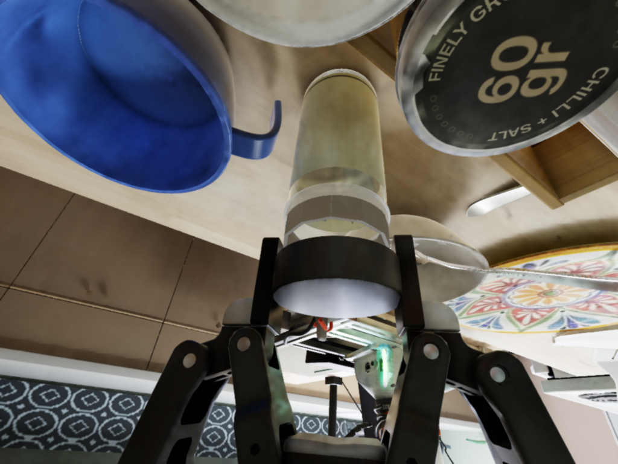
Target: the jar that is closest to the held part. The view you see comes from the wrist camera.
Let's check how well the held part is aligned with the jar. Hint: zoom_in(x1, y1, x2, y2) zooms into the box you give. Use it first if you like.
zoom_in(250, 170, 430, 350)
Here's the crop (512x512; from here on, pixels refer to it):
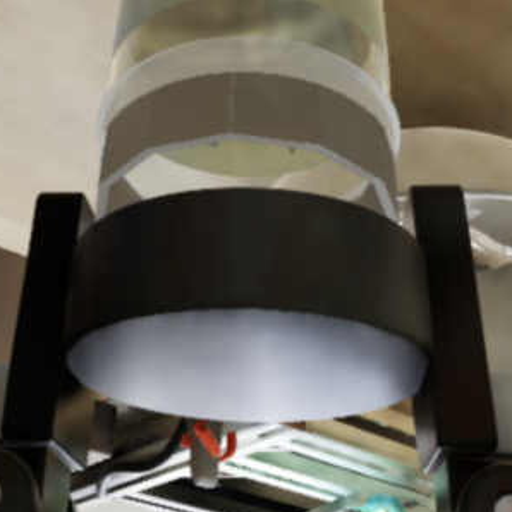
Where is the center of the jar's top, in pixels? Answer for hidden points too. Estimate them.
(242, 225)
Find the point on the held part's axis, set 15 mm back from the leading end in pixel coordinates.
(244, 373)
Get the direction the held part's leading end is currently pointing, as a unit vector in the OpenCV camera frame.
[0.06, -0.86, 0.50]
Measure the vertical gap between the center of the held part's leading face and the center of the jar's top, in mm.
7 mm
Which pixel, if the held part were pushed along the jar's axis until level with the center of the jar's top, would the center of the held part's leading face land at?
(247, 232)
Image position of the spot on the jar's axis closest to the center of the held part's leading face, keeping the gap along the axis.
(241, 266)
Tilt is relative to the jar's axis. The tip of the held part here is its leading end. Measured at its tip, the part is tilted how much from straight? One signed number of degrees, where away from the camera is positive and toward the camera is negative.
-4°
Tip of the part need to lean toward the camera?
No
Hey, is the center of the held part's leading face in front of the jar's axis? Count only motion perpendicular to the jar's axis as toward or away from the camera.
No
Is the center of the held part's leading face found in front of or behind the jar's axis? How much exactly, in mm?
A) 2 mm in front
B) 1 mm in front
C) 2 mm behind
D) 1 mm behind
C
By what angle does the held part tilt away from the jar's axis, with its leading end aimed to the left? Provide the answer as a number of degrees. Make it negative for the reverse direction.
1
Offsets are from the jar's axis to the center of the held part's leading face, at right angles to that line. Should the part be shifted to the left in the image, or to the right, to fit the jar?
It should be shifted to the left.
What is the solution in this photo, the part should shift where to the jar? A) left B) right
A
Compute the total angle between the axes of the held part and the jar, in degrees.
4°
